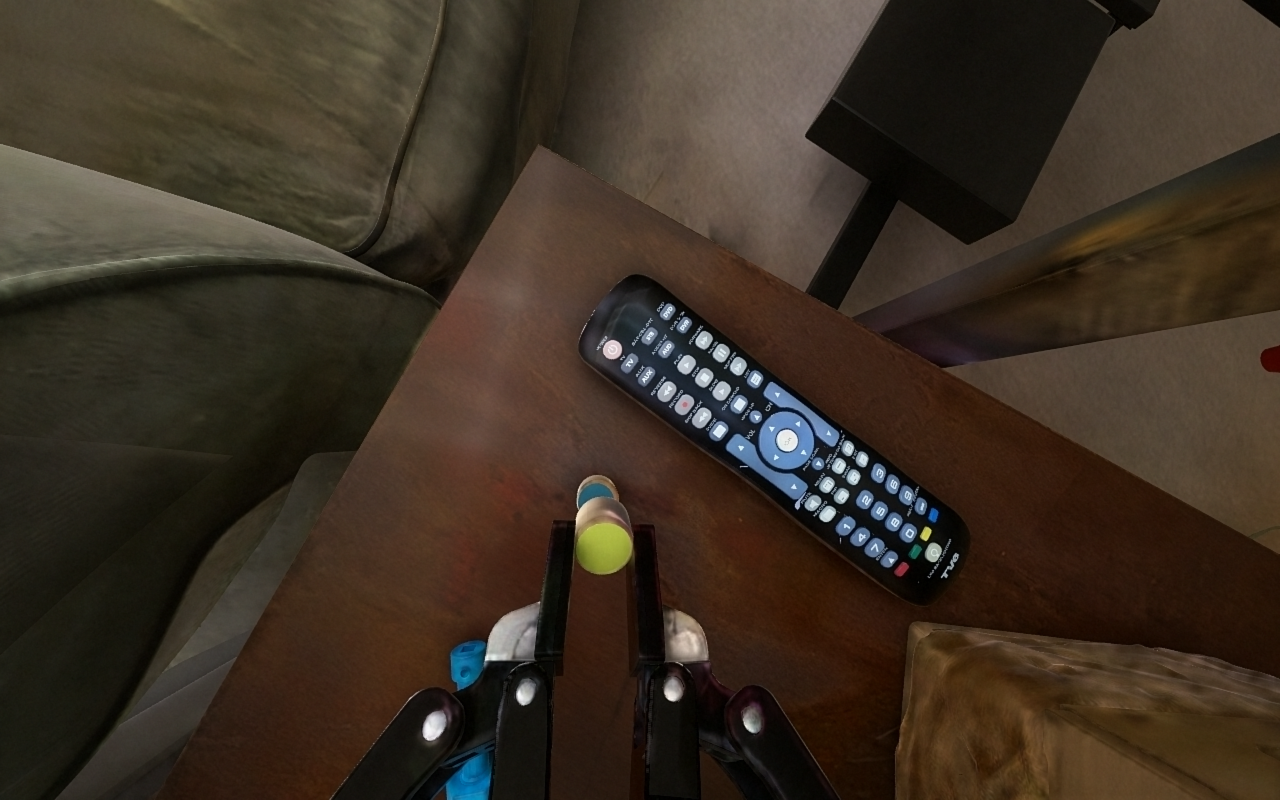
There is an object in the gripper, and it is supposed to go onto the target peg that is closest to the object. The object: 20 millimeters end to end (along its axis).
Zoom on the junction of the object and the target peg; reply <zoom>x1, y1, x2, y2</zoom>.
<zoom>540, 440, 660, 560</zoom>
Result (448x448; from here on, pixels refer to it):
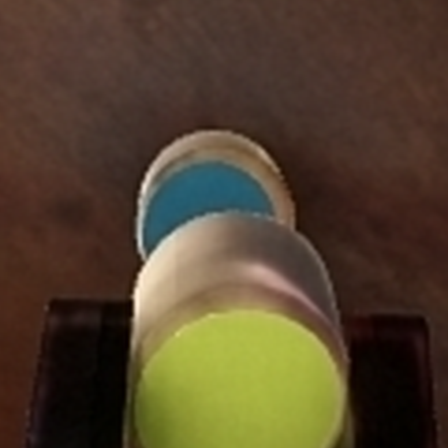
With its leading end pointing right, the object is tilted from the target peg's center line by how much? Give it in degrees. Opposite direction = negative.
1
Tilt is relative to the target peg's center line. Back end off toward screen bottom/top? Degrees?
Toward screen bottom, 11°
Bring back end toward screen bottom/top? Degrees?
Toward screen top, 11°
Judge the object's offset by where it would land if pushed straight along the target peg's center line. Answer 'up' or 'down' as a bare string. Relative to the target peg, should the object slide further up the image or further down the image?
up
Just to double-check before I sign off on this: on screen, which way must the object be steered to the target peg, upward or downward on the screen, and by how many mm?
Upward, 2 mm
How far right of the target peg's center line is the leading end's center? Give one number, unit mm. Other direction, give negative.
1
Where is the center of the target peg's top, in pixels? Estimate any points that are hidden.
(216, 226)
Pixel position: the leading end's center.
(233, 303)
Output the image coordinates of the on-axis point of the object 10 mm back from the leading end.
(236, 350)
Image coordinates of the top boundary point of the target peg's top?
(217, 146)
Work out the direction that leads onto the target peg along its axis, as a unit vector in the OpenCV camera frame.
[-0.13, 0.08, 0.99]
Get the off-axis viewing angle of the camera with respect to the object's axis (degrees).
23
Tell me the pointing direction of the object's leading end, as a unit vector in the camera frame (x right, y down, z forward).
[-0.12, -0.11, 0.99]
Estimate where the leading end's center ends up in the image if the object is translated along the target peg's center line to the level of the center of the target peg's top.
(221, 241)
